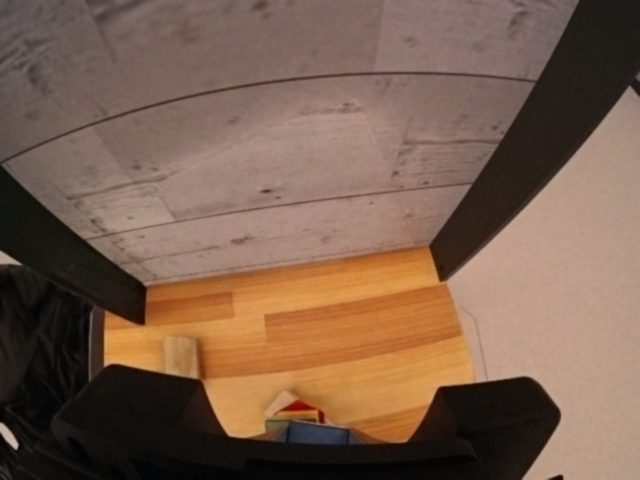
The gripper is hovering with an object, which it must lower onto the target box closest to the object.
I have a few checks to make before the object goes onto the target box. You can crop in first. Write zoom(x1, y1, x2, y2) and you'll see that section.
zoom(200, 290, 390, 480)
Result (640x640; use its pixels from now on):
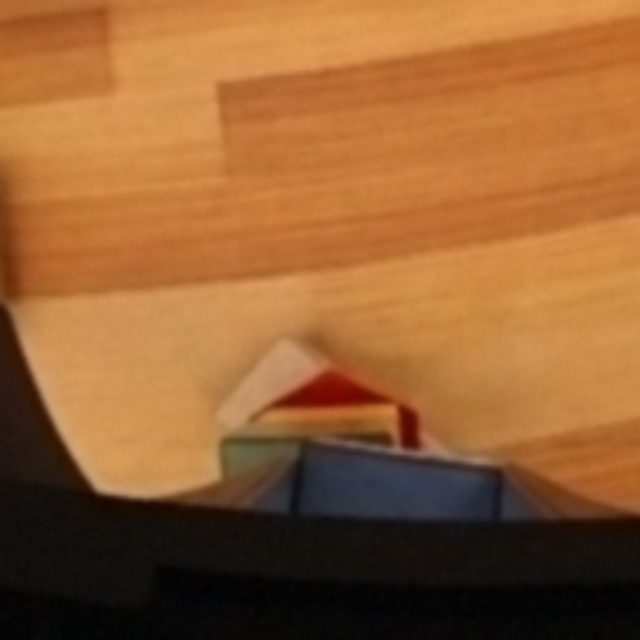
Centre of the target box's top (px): (309, 517)
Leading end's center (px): (388, 538)
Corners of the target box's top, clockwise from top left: (217, 438), (392, 433), (402, 591), (228, 595)
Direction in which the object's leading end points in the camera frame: [-0.01, 0.52, 0.86]
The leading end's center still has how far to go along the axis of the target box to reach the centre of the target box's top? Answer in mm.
Hard to tell when looking along the axis: roughly 0 to 18 mm. A side view would help.
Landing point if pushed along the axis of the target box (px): (388, 529)
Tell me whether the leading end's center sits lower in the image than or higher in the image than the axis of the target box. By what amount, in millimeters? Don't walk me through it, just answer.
2 mm lower
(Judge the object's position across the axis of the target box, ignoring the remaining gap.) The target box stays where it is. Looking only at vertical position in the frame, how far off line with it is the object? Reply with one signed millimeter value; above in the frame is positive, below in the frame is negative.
-2 mm
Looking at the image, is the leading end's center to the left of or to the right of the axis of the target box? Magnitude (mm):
13 mm right
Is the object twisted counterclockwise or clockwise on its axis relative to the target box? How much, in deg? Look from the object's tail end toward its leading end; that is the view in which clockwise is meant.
12.0 degrees clockwise
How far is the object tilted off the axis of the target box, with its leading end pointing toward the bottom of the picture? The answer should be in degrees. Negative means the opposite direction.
6.0
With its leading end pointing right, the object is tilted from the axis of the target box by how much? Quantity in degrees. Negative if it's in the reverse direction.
-0.1
